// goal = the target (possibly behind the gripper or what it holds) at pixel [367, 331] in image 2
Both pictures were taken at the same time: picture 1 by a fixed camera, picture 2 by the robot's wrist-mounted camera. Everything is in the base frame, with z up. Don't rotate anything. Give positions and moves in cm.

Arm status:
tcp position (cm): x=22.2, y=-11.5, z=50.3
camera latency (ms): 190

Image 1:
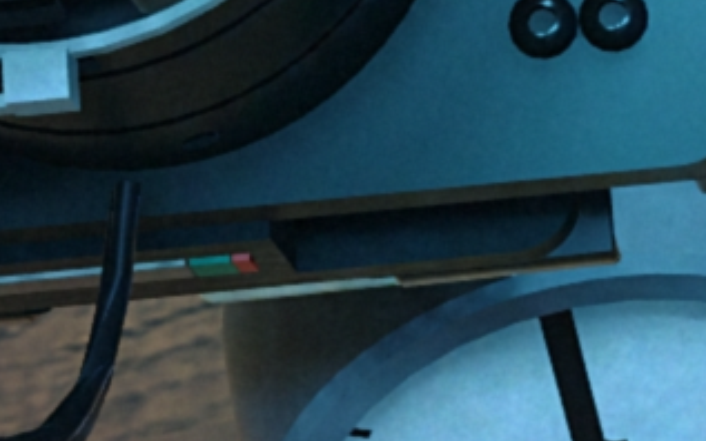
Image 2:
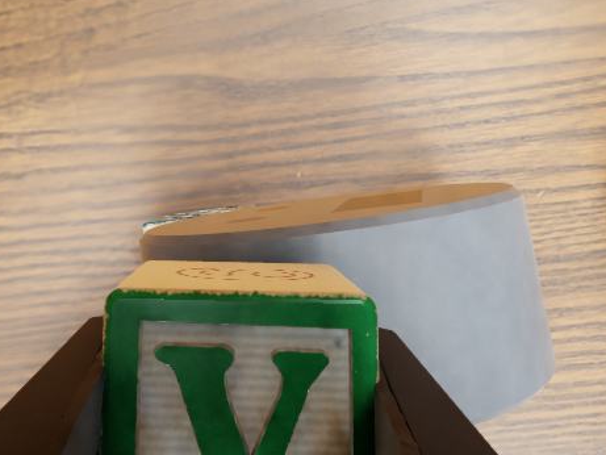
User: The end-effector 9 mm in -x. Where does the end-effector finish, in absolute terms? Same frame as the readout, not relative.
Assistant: x=21.3, y=-11.5, z=50.3
